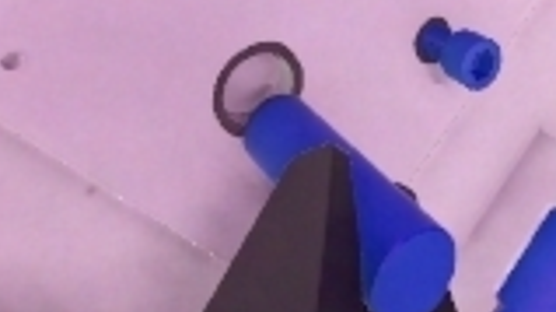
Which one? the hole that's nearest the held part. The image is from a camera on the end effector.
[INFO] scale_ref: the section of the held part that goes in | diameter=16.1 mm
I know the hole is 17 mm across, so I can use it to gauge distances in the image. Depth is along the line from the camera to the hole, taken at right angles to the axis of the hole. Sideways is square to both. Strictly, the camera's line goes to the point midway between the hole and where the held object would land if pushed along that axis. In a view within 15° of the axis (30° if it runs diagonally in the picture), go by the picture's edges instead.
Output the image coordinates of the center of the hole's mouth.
[259, 90]

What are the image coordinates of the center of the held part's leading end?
[276, 128]

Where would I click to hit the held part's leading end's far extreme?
[297, 148]

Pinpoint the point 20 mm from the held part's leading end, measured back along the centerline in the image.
[321, 176]

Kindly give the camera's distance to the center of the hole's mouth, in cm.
14.6 cm

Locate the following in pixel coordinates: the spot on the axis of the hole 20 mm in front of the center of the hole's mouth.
[300, 129]

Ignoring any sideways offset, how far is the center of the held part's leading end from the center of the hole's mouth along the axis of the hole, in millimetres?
6.2 mm

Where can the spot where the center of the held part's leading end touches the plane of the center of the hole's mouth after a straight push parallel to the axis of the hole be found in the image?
[265, 116]

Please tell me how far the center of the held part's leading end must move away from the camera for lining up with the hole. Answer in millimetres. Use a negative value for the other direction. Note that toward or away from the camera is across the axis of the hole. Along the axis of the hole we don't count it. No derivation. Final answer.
-5.7

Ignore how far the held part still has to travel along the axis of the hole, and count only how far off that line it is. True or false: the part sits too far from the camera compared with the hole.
True

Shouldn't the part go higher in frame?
Yes

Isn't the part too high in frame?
No
